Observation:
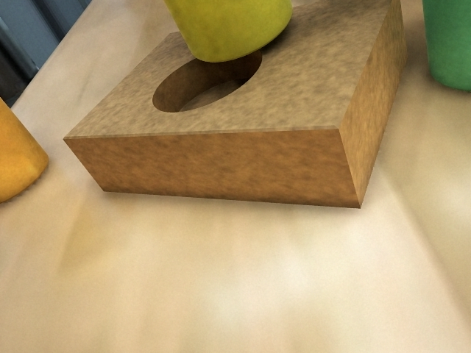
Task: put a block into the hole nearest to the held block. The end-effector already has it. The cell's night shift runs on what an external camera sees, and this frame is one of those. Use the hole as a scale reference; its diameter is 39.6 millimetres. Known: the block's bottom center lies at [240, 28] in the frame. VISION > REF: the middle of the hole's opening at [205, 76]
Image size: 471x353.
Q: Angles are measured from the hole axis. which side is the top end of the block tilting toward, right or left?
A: left
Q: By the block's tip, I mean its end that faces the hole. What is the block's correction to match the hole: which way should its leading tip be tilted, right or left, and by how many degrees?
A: Left, 2 degrees
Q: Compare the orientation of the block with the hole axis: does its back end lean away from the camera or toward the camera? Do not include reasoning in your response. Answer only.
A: toward
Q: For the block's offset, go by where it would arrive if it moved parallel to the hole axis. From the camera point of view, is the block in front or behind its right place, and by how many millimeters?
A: Behind, 14.2 mm
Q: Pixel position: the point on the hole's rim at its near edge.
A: [213, 102]
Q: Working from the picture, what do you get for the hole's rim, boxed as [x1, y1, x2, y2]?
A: [152, 45, 262, 112]
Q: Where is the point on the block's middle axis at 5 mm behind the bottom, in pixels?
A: [235, 16]
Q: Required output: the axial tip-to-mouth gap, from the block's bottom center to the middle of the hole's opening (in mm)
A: 4.9 mm
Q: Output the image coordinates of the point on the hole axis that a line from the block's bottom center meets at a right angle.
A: [199, 63]
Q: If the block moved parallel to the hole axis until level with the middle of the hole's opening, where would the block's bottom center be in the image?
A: [245, 41]
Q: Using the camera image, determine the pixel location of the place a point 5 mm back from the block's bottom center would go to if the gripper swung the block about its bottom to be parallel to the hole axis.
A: [235, 15]
